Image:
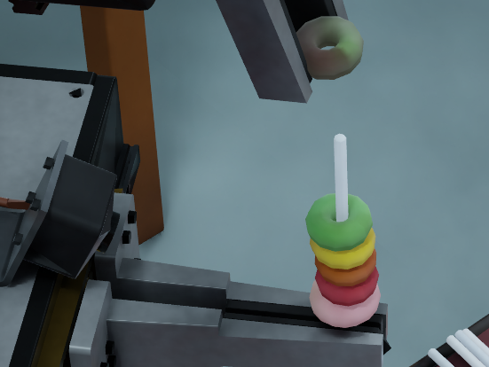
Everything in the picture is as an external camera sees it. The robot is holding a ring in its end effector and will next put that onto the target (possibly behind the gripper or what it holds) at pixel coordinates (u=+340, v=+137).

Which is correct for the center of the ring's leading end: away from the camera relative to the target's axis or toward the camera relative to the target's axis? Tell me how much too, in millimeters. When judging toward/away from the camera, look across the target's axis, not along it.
Toward, 1 mm
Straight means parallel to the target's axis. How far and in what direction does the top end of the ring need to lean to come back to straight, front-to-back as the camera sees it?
4° away from the camera
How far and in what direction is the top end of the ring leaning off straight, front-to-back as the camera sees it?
4° toward the camera
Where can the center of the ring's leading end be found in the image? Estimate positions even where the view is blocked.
(329,58)
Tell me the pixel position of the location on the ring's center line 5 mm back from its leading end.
(327,44)
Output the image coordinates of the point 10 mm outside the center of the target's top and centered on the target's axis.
(339,109)
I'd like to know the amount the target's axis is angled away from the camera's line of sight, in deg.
46°
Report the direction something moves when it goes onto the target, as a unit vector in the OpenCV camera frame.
[0.01, 0.69, 0.73]
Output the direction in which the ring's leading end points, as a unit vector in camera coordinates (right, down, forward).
[0.10, 0.63, 0.77]
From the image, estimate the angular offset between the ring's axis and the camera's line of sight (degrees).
44°
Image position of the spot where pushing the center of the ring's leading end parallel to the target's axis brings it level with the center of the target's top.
(330,139)
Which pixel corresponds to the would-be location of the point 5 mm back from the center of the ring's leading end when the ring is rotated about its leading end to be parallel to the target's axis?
(328,43)
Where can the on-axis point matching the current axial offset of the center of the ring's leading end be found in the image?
(338,55)
